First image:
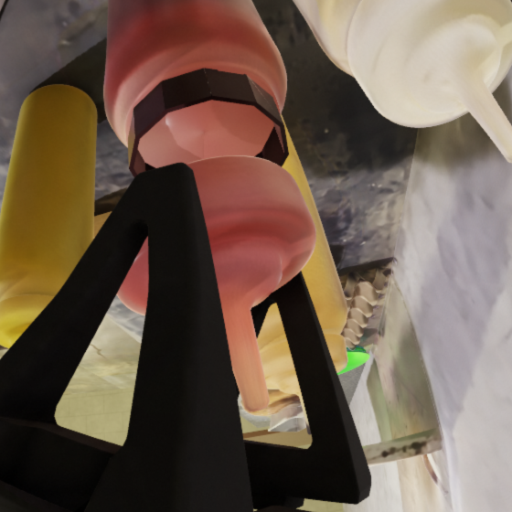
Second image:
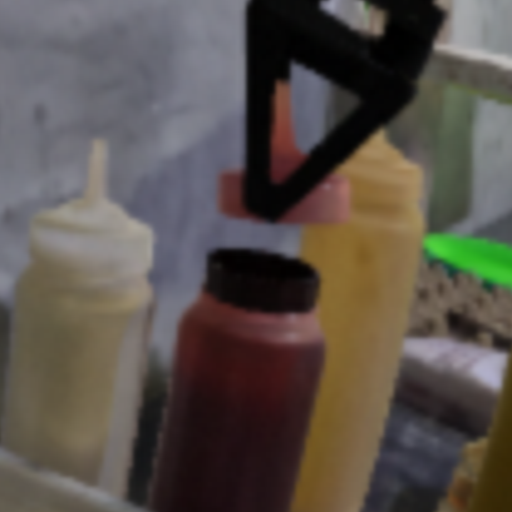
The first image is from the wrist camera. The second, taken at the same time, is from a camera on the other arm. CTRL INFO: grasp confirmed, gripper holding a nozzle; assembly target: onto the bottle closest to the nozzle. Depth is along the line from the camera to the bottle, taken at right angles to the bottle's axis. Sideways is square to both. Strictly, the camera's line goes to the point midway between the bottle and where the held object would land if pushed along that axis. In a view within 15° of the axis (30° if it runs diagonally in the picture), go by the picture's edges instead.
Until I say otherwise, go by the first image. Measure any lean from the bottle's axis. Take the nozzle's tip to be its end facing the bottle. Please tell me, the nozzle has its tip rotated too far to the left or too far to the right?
Too far to the left.
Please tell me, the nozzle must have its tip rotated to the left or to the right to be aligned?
To the right.
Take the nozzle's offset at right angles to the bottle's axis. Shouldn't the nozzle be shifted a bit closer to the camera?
Yes
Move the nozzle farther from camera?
No
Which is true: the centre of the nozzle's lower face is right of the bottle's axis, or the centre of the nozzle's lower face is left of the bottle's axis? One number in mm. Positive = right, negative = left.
-5
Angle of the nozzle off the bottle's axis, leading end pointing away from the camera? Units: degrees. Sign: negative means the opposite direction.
1.3
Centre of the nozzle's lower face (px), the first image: [203, 224]
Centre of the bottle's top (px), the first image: [211, 160]
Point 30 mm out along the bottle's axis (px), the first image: [226, 242]
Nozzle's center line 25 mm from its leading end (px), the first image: [226, 301]
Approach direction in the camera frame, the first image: [-0.05, -0.82, 0.57]
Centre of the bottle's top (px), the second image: [263, 263]
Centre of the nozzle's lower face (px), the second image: [283, 216]
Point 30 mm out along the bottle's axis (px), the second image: [272, 192]
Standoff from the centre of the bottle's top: 21 mm
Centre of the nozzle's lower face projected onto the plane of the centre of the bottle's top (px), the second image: [276, 266]
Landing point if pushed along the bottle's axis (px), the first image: [195, 168]
